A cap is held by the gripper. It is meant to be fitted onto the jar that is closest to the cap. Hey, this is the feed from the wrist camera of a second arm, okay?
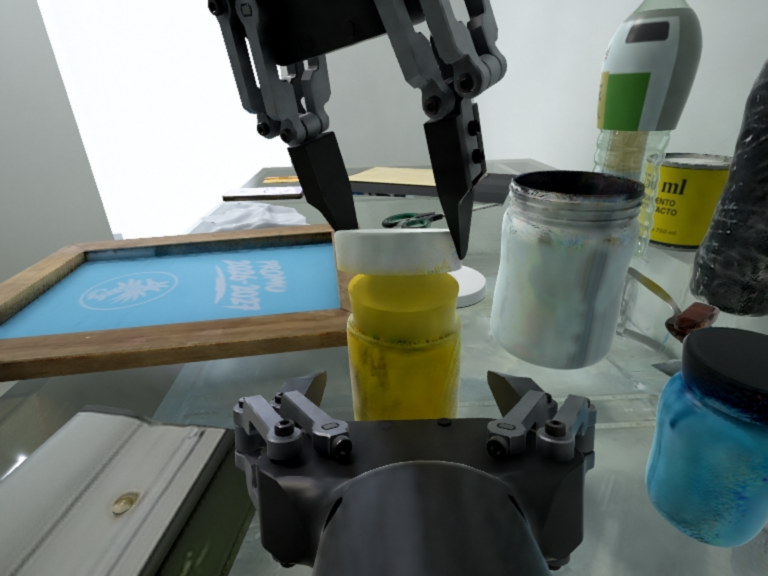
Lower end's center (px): [399, 267]
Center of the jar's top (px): [403, 285]
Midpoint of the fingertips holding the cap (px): [407, 258]
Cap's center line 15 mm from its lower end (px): [399, 234]
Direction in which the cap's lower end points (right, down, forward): [0.01, 0.99, 0.17]
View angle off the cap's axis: 83°
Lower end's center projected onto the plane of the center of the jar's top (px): [399, 288]

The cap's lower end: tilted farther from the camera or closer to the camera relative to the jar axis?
Closer

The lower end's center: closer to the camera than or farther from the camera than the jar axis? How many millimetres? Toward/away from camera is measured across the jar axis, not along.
Closer, 4.0 mm

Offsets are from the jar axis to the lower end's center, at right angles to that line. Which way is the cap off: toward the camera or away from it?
Toward the camera, 4.0 mm.
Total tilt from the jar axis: 16°
